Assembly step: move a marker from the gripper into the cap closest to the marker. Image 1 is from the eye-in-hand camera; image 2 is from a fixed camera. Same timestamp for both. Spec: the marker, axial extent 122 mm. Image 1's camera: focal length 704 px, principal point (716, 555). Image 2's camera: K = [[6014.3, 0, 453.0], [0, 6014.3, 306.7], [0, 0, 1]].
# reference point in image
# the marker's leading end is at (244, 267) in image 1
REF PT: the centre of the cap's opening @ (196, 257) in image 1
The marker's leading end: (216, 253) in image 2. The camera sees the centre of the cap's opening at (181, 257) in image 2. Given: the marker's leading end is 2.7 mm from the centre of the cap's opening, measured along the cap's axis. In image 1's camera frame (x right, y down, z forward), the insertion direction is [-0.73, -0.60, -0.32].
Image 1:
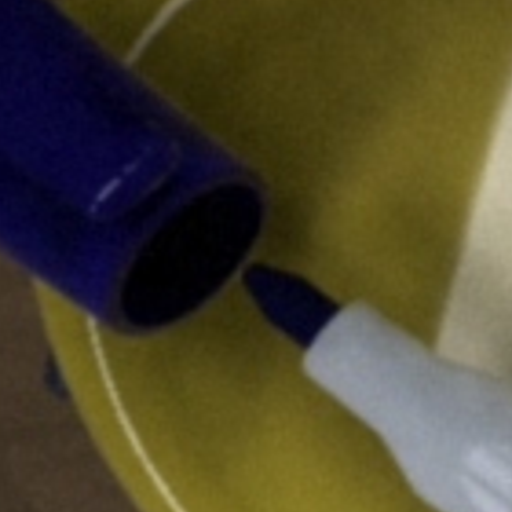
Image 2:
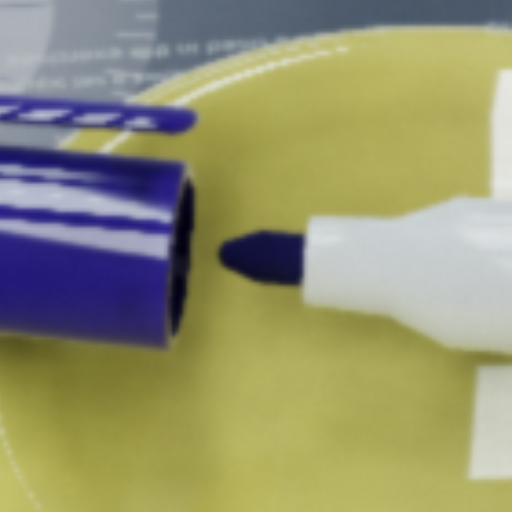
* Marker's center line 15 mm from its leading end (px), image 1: (417, 400)
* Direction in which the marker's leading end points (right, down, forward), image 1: [-0.74, -0.60, -0.30]
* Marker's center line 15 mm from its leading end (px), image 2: (399, 267)
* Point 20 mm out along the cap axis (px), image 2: (424, 281)
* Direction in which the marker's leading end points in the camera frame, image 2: [-0.99, -0.08, 0.06]
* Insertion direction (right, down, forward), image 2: [-0.99, -0.10, 0.07]
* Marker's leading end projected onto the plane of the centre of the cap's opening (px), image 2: (183, 250)
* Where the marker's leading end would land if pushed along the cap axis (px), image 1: (209, 240)
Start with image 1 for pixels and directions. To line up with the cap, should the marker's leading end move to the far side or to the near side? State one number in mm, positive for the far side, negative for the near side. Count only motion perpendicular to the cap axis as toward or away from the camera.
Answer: 0.2
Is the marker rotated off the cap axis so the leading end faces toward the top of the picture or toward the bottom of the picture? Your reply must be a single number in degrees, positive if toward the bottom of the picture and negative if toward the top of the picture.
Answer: 0
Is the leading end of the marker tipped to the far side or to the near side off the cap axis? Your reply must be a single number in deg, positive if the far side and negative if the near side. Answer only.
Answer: 1
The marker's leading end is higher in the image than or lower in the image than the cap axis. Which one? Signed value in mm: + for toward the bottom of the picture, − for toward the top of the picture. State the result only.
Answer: -1.6
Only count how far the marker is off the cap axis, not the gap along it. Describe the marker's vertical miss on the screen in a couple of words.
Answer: Too far up
